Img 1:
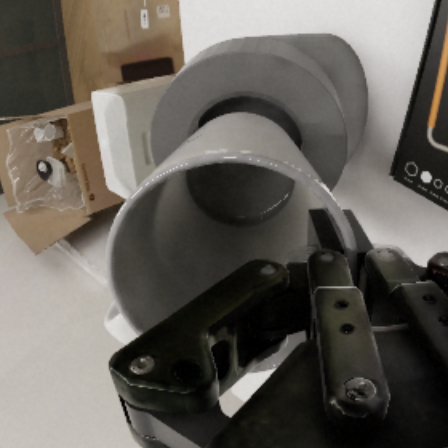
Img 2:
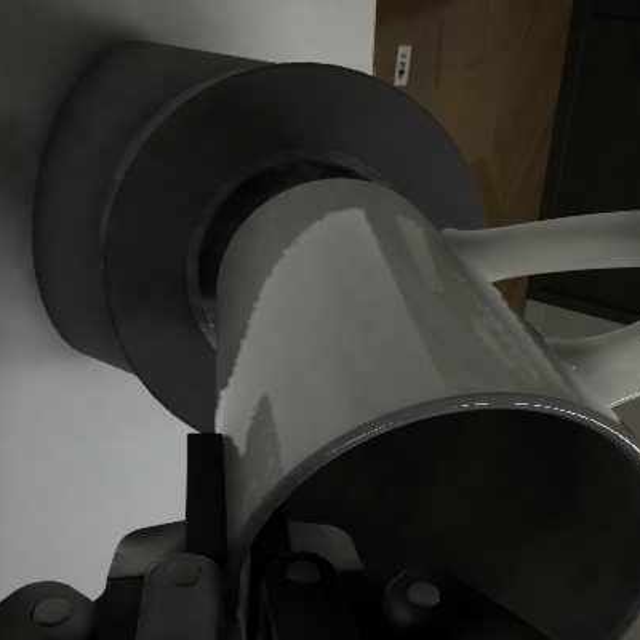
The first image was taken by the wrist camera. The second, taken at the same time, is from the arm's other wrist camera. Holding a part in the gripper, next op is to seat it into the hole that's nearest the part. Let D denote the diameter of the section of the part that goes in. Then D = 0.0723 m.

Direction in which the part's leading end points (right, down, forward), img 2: [-0.19, -0.52, 0.83]
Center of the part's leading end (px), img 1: [241, 170]
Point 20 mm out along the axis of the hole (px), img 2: [324, 285]
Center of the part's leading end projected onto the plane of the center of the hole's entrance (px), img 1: [245, 149]
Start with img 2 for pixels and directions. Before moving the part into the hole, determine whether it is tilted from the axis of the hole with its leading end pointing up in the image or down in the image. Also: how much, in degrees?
Up, 13 degrees
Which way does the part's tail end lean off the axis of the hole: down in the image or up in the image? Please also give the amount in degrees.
Down, 13 degrees
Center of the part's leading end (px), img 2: [333, 290]
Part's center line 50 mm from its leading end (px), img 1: [238, 198]
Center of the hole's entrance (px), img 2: [308, 272]
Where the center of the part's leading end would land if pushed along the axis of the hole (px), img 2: [310, 272]
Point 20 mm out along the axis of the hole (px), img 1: [243, 163]
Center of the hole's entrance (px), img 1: [246, 148]
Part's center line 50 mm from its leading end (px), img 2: [366, 374]
